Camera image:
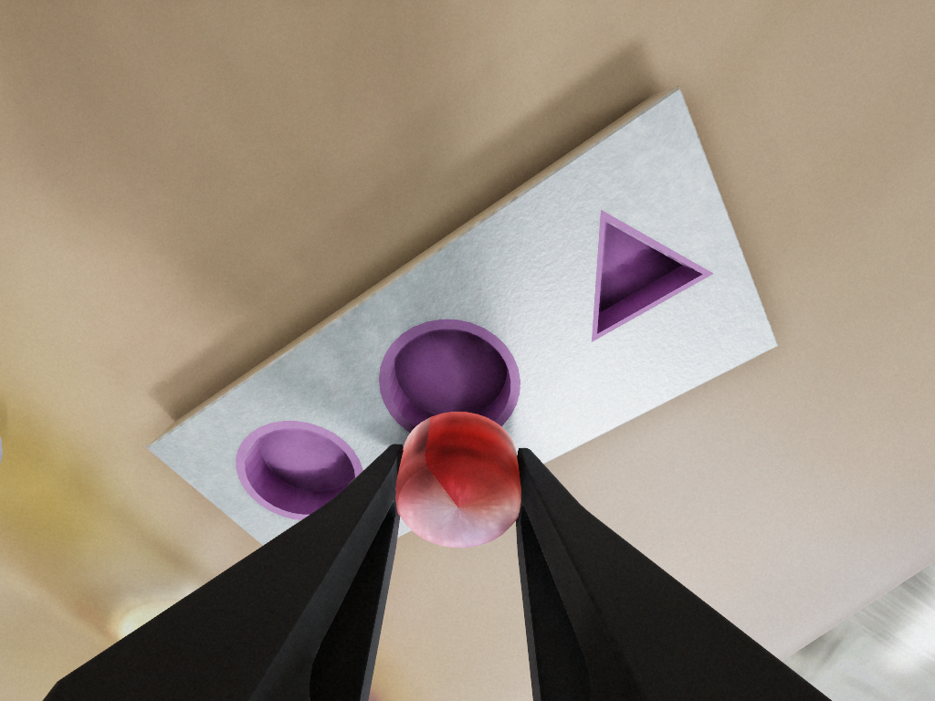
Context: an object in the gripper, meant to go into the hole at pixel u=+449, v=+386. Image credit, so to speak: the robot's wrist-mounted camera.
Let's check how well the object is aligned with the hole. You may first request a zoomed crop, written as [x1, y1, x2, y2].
[310, 210, 680, 580]
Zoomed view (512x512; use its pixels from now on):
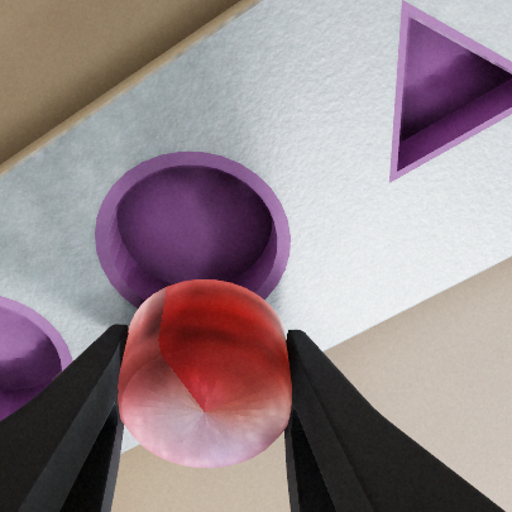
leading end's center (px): [207, 344]
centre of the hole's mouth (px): [193, 244]
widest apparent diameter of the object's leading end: 158 px
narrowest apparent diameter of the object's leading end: 122 px
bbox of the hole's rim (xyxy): [108, 165, 277, 314]
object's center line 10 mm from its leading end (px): [206, 381]
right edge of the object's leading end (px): [287, 347]
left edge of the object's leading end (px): [126, 341]
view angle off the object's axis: 42°
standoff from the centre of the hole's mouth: 4.8 mm

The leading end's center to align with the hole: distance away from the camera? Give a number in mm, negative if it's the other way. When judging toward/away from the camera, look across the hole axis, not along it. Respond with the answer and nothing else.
-20.5

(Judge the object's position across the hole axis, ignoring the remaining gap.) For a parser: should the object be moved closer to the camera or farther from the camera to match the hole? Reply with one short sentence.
It should be moved closer to the camera.

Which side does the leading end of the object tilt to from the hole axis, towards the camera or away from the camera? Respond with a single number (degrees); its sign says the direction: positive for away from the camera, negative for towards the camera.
-3

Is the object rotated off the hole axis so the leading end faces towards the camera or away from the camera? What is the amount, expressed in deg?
3° towards

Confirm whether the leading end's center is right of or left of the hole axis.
right

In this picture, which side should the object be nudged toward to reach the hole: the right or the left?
It should be nudged toward the left.
